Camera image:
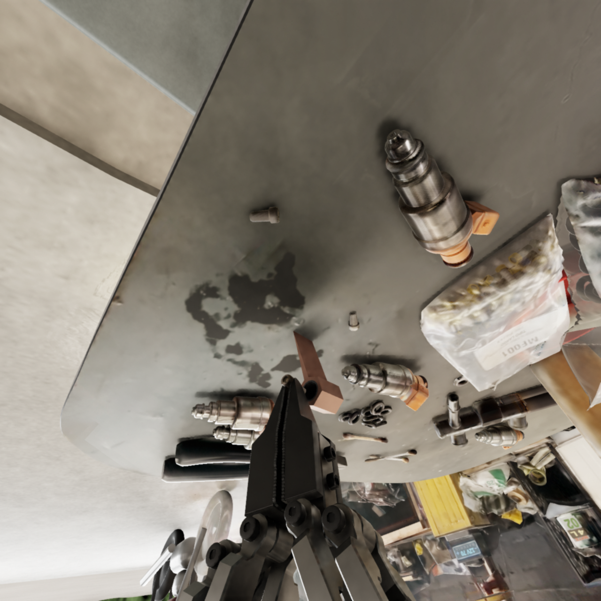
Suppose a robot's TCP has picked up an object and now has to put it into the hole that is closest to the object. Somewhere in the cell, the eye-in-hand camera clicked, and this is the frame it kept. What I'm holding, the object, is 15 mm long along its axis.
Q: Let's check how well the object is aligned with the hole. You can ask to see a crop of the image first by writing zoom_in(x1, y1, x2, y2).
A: zoom_in(240, 350, 340, 450)
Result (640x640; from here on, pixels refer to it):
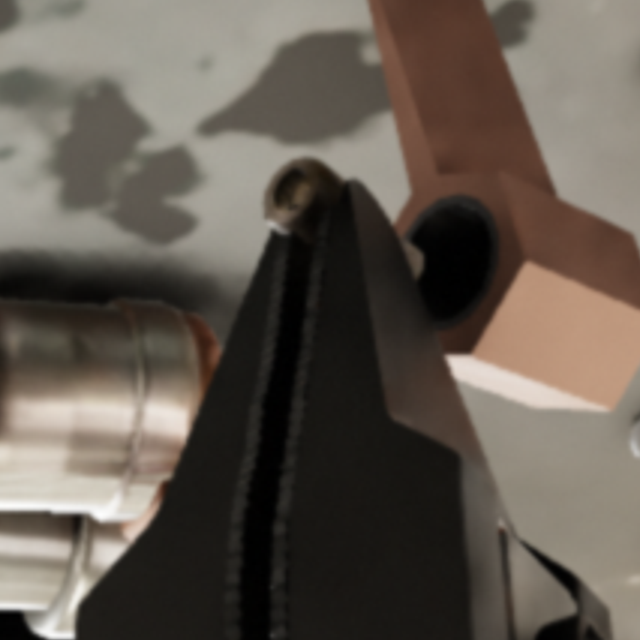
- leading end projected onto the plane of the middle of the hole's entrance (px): (430, 279)
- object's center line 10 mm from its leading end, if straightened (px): (325, 237)
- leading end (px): (410, 271)
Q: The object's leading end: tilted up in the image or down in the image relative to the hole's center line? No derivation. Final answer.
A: down
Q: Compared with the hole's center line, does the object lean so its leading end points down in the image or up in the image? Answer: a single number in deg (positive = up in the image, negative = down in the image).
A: -8.8
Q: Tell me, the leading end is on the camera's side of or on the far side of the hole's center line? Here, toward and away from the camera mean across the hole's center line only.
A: far side
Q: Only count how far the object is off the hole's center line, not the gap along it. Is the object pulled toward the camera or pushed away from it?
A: pushed
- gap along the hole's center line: 0.0025 m
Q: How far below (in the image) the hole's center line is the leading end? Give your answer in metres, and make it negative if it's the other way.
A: +0.0017
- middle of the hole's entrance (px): (445, 262)
